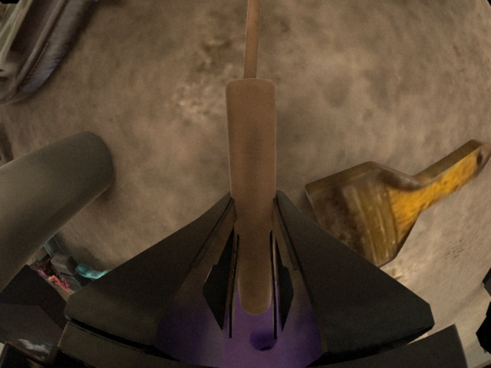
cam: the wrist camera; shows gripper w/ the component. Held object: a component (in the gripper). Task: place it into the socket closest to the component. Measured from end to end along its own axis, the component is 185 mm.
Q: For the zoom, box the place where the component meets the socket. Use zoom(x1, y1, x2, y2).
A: zoom(140, 178, 330, 368)
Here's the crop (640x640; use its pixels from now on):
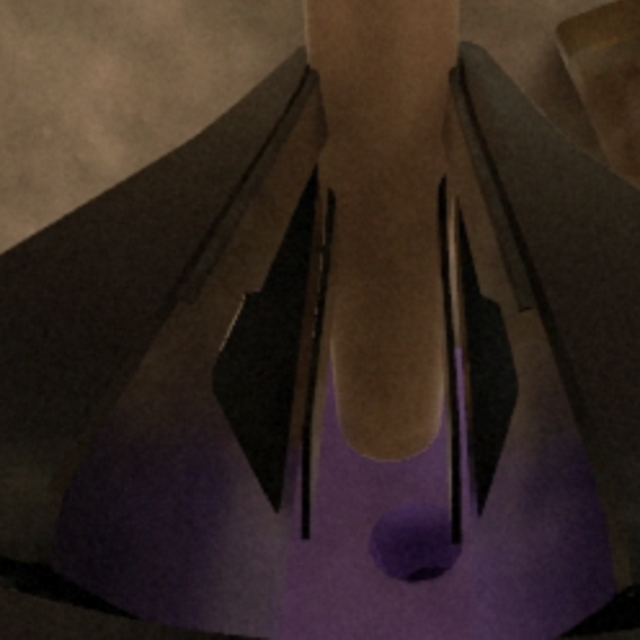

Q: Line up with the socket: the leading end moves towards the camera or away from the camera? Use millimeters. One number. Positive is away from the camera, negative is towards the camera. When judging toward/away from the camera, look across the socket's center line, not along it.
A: -10.6

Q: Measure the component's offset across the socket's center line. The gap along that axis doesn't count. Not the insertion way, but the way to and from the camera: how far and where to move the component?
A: 10.6 mm closer to the camera

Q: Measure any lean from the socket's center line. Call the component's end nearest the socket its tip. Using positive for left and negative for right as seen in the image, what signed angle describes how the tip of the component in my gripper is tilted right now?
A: 8°

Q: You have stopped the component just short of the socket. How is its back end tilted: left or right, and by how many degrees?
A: Right, 8°

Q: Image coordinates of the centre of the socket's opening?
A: (416, 541)

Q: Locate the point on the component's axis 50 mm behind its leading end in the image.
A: (389, 223)

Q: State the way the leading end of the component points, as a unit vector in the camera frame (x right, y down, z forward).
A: [0.03, 0.93, 0.38]

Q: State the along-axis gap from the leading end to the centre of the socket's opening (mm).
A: 31.1 mm

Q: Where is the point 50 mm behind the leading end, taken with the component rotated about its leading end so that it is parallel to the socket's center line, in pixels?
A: (341, 235)

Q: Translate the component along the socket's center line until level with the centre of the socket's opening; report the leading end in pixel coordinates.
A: (408, 500)
